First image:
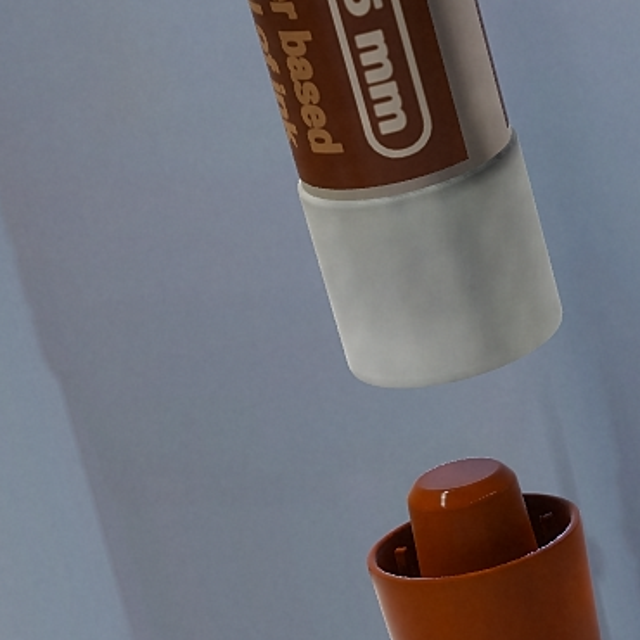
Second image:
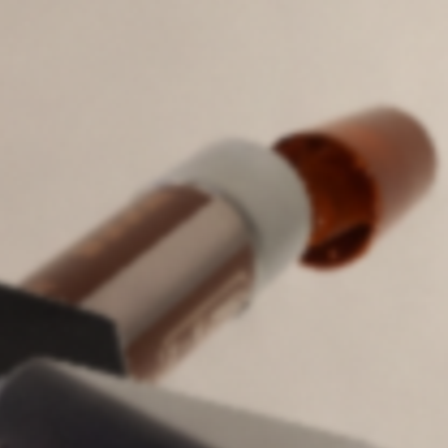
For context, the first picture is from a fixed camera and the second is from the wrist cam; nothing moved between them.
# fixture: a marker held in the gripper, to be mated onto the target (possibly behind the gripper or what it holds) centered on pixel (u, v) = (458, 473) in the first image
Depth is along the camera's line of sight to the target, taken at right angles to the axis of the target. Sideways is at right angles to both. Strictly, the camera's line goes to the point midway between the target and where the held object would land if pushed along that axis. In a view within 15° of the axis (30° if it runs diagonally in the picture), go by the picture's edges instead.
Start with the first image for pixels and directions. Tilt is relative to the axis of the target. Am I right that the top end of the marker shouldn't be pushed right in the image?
No

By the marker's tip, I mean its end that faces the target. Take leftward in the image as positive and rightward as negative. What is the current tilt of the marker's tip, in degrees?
-2°

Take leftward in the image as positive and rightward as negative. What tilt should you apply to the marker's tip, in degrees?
2°

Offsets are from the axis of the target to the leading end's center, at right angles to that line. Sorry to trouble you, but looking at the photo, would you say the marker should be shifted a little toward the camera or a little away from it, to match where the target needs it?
toward

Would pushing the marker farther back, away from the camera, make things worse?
Yes

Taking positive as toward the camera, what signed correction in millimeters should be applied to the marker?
+2.8 mm

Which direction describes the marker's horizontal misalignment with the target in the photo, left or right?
Right

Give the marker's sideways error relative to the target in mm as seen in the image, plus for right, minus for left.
+2.4 mm

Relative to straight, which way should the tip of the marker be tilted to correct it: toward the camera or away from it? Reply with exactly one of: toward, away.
toward
